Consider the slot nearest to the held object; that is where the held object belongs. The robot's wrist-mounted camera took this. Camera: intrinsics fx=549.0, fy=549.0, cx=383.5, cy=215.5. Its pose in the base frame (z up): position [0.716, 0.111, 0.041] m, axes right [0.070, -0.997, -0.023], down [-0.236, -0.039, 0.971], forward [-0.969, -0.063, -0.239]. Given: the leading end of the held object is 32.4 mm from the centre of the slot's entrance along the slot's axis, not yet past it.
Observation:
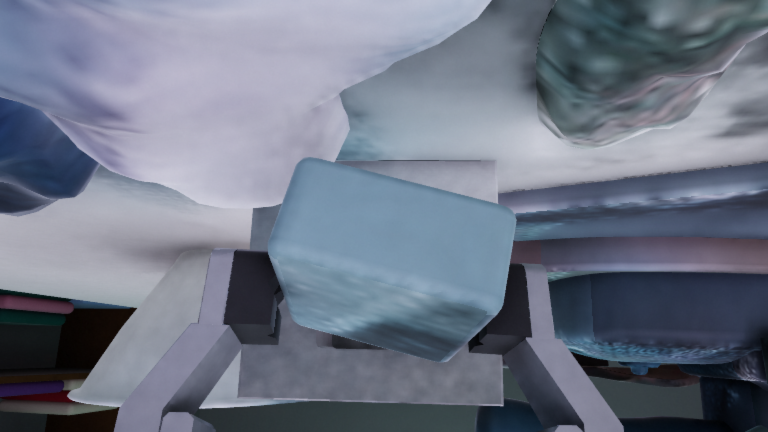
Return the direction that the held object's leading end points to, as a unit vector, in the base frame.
[-0.98, -0.02, 0.18]
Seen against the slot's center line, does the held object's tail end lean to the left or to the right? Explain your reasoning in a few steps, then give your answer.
Leading end at (377, 309)
50 mm back along its center line: (389, 248)
If it were straight, that would be at (361, 291)
The difference has a component of 27.4 px to the right
At about 4.87 px/mm, that's 27.4 / 4.87 = 5.6 mm
Its tail end leans asin(5.6 / 50) = 6° that way, so its leading end points to the left
So: Right
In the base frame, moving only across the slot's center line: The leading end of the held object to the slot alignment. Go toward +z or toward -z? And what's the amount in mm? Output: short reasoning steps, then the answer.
Move to the right ≈ 0.4 mm, along [0.13, -0.99, -0.02]
Move toward the bottom of the picture ≈ -0.3 mm, along [0.00, -0.02, 1.00]
z: 0.4 × -0.02 + -0.3 × 1.0 = -0.3 mm
So: -z, 0.3 mm
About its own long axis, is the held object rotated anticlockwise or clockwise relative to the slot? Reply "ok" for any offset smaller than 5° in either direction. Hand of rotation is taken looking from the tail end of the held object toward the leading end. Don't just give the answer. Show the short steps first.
Across its leading end, its midline runs from (305, 290) to (450, 329)
Matched to the slot, that would run from (302, 306) to (451, 312)
So it's rolled about 13° clockwise
So: Clockwise
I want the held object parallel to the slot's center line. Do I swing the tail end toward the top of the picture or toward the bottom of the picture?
Down
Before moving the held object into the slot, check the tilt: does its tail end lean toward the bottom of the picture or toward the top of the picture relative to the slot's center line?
Up
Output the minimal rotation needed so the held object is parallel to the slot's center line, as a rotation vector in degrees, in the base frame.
[1, -10, 6]
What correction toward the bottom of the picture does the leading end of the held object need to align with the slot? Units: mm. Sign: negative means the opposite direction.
-0.3
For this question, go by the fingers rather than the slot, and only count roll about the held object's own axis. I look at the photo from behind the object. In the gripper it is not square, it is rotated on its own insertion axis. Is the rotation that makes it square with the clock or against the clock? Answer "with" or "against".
against
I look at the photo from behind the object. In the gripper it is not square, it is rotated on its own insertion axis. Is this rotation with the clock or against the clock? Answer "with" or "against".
with
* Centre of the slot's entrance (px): (384, 315)
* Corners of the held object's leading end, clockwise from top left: (316, 258), (457, 295), (443, 364), (294, 324)
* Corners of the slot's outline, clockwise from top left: (318, 281), (453, 283), (454, 351), (315, 348)
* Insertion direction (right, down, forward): [0.06, 0.24, 0.97]
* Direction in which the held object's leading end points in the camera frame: [-0.06, 0.41, 0.91]
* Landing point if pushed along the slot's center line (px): (383, 316)
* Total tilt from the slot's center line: 12°
